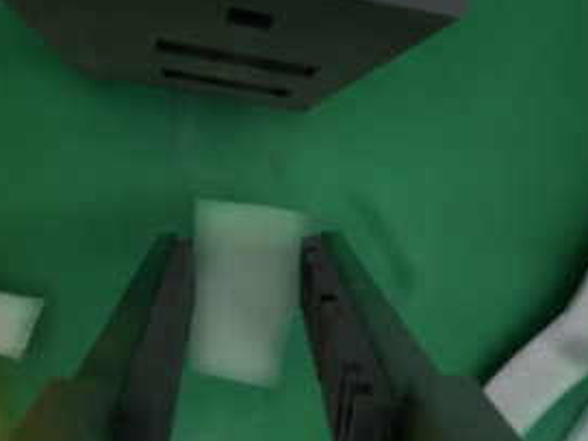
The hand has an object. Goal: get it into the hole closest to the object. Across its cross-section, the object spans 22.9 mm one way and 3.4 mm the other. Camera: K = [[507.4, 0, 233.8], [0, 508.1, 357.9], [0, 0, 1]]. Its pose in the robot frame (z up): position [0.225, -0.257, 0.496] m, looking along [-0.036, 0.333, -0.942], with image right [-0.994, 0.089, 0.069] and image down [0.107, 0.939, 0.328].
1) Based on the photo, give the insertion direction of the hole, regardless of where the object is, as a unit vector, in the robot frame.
[-0.22, -0.97, 0.00]

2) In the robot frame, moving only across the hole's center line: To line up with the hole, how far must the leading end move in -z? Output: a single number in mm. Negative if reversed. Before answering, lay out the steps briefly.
Move right ≈ -7.2 mm, along [-0.97, 0.22, 0.08]
Move away from the camera ≈ 0.4 mm, along [-0.08, 0.02, -1.00]
z: -7.2 × 0.08 + 0.4 × -1.0 = -1.0 mm
Final answer: 1.0

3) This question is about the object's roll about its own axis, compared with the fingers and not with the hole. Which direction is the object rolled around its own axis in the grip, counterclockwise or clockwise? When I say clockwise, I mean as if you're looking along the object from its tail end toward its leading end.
counterclockwise

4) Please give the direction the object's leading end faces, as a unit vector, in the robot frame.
[-0.23, -0.97, -0.07]

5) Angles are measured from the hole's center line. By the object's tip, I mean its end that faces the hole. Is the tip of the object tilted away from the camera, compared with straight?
Yes

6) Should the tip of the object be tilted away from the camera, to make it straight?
No

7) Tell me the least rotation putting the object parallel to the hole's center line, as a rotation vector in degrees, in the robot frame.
[-4, 1, 1]

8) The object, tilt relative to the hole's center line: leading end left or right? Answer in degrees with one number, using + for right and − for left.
0

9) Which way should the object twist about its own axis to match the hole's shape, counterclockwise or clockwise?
clockwise

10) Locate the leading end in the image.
(256, 205)

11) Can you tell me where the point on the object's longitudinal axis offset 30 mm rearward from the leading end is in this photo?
(234, 358)

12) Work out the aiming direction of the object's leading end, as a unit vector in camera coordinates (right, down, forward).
[0.14, -0.96, -0.25]

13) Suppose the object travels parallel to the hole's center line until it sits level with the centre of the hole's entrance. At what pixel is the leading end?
(277, 65)
